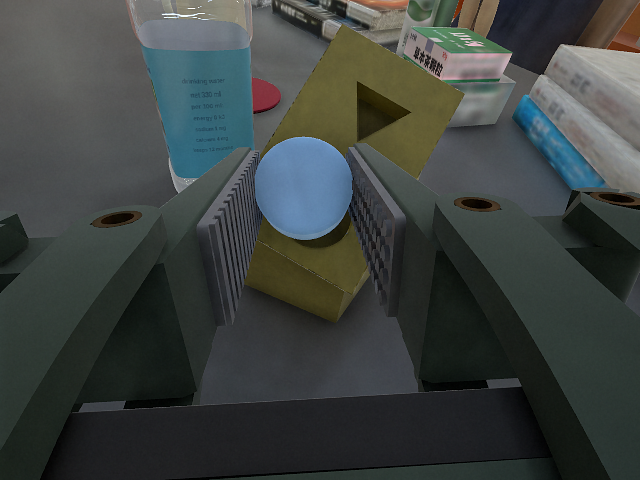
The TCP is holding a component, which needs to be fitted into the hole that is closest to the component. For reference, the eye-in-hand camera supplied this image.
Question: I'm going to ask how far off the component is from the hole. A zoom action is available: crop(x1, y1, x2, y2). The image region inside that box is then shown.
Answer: crop(210, 130, 380, 300)
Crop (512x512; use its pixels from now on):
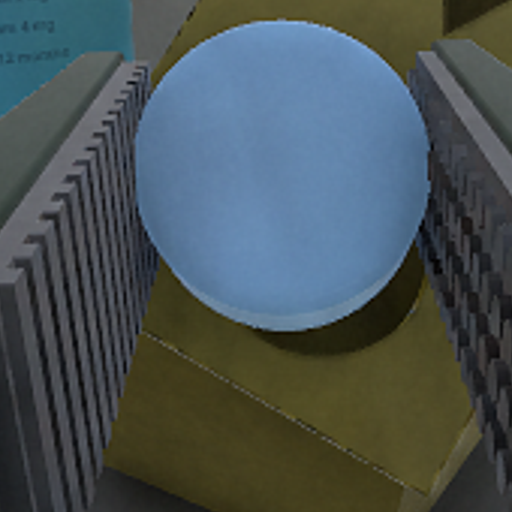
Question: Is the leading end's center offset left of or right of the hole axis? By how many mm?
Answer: left, 4.8 mm
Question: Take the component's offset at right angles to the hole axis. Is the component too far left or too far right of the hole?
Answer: left
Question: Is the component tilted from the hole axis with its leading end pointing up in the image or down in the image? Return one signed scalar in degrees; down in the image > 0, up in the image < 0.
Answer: -1
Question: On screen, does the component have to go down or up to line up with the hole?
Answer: Down
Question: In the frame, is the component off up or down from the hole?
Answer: up
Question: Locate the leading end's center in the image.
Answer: [285, 200]
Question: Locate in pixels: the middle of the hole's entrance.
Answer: [321, 241]
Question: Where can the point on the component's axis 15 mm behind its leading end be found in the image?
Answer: [282, 172]
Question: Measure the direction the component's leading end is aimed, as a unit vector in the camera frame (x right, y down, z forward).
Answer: [-0.03, 0.07, 1.00]
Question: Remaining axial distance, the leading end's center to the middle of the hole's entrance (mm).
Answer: Can't tell exactly from nearly end-on: probably 10 to 26 mm. A side view would settle it.
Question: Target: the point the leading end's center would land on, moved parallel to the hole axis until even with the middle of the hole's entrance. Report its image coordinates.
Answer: [286, 232]
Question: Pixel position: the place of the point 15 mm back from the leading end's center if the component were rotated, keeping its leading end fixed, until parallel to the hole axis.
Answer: [284, 168]
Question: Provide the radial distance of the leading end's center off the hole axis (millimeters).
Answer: 5.0 mm
